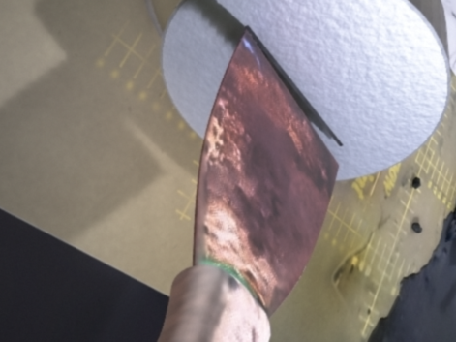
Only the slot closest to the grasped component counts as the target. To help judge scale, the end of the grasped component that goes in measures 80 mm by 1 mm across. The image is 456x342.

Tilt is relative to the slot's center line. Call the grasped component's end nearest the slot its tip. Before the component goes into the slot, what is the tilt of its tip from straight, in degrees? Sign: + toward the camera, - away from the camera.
-9°

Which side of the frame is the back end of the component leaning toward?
Left

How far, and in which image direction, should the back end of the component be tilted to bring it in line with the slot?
4° to the right
